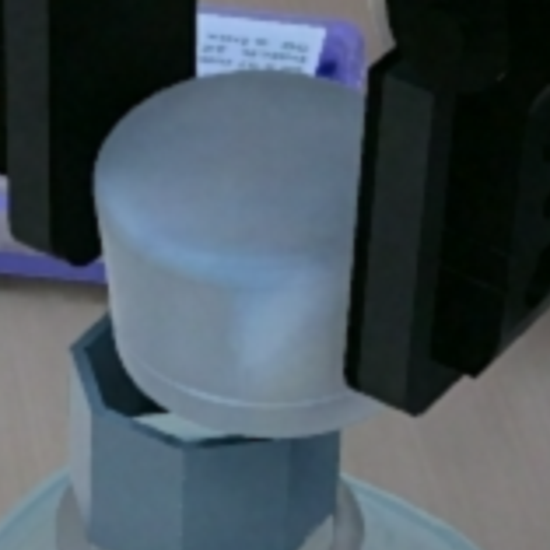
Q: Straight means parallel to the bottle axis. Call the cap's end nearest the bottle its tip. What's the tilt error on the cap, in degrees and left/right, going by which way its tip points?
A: 3° right

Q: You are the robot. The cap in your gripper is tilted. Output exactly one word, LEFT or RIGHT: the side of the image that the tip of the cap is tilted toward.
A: RIGHT

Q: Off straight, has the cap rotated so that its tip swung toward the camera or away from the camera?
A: Away from the camera

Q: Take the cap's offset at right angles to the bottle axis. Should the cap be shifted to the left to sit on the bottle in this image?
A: Yes

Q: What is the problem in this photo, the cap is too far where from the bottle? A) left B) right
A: B

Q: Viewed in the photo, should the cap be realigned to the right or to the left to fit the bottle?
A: Left

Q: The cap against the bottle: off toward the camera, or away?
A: toward the camera

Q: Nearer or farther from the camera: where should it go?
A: farther

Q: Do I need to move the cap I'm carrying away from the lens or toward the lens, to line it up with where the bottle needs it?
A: I need to move it away from the lens.
